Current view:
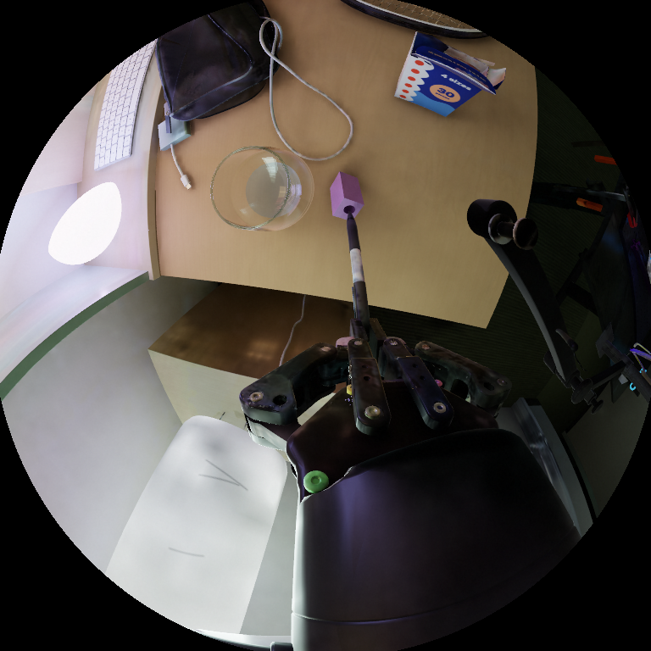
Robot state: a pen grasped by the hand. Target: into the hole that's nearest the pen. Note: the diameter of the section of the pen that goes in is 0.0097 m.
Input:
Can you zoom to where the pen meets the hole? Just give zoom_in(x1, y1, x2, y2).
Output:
zoom_in(300, 160, 400, 260)
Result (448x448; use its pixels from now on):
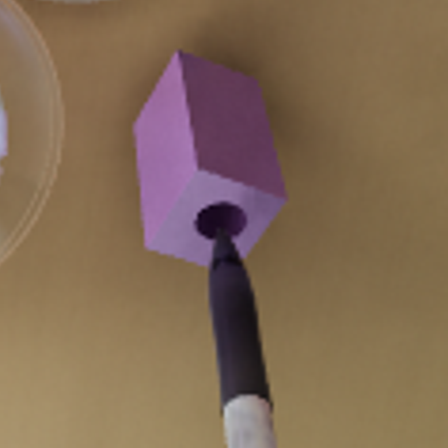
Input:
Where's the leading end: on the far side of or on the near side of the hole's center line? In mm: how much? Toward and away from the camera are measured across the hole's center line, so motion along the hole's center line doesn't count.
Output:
0.3 mm to the far side
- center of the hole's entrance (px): (221, 222)
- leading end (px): (221, 229)
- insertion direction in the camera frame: [-0.04, -0.93, 0.36]
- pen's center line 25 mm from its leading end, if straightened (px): (233, 308)
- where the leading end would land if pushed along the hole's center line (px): (220, 223)
